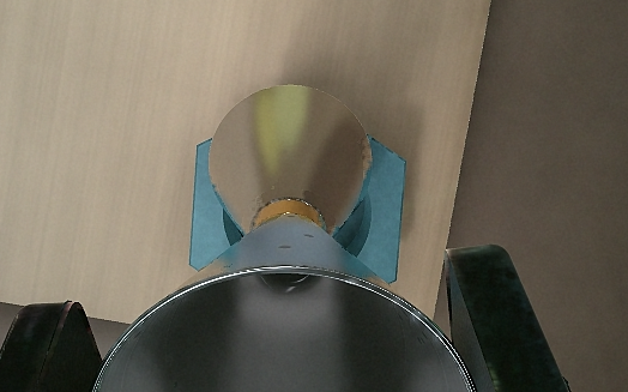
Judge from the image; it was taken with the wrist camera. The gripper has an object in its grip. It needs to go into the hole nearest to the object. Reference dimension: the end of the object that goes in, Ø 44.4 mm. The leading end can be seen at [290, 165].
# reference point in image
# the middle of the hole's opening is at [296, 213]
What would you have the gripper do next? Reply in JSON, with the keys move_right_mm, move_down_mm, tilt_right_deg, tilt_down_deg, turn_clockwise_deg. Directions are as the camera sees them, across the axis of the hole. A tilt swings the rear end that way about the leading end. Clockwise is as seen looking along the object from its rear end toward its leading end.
{"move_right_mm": 1.4, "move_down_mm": 16.2, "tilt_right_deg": -1, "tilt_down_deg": -13, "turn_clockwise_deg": 0}
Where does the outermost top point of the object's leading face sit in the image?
[290, 84]
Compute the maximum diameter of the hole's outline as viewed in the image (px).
149 px
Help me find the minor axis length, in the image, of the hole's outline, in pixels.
147 px
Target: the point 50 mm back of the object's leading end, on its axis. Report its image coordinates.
[288, 236]
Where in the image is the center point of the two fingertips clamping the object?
[283, 322]
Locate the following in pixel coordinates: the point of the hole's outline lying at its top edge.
[296, 139]
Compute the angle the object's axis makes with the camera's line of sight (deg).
17°
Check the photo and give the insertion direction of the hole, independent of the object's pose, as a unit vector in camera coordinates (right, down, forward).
[0.01, -0.06, 1.00]
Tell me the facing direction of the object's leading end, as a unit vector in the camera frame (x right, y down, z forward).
[-0.01, -0.27, 0.96]
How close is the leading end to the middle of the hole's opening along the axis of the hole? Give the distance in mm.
Hard to tell when looking along the axis: roughly 7 to 30 mm. A look from the side would settle it.
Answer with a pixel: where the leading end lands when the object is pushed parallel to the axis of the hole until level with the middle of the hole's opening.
[292, 159]
